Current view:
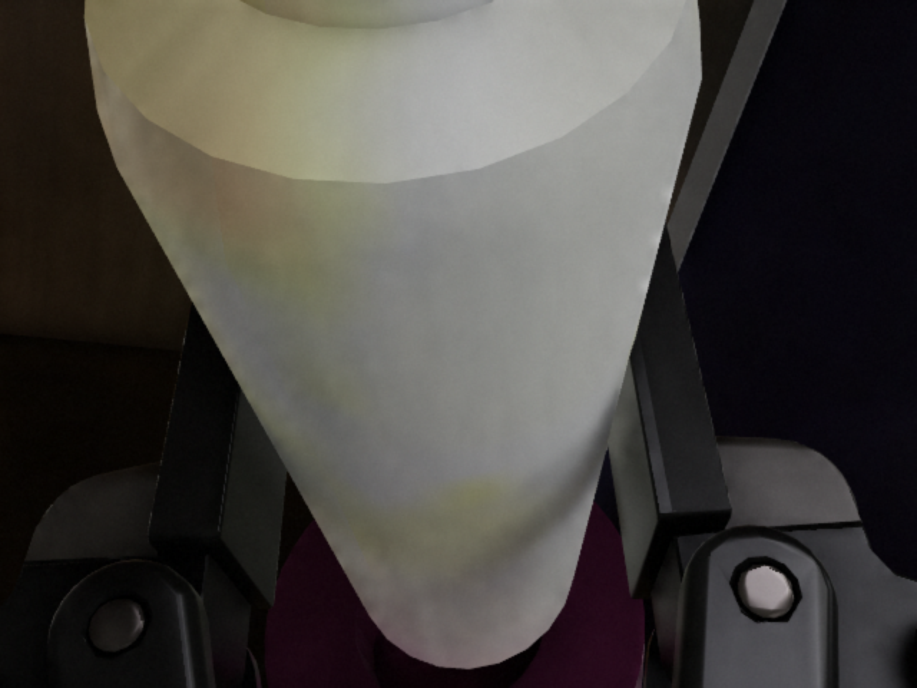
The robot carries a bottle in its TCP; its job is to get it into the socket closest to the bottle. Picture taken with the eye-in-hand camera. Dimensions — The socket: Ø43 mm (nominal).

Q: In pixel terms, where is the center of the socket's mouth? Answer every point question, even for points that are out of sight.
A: (449, 611)

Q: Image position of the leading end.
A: (465, 556)

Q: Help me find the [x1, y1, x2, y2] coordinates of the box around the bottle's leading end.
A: [356, 456, 574, 669]

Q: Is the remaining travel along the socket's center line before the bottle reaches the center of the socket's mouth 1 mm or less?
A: No

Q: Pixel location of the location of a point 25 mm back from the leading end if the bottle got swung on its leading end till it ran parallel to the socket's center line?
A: (445, 492)

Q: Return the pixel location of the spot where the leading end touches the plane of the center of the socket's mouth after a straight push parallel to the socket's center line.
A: (485, 619)

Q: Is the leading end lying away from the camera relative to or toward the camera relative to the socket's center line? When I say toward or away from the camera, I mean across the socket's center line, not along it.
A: Toward

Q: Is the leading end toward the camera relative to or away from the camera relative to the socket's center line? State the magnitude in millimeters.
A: 4.6 mm toward

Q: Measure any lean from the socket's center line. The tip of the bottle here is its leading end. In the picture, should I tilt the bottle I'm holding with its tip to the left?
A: No

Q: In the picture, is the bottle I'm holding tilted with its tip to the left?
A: Yes

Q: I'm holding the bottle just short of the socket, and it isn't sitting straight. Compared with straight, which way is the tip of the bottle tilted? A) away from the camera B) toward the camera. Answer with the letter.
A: A

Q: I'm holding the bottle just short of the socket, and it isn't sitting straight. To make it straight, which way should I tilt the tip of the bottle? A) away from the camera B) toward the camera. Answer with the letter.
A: B

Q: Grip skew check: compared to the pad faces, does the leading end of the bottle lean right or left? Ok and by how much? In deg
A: 0°

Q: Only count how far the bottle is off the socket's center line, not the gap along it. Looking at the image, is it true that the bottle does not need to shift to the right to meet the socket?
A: Yes

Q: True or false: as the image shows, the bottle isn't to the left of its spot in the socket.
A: True
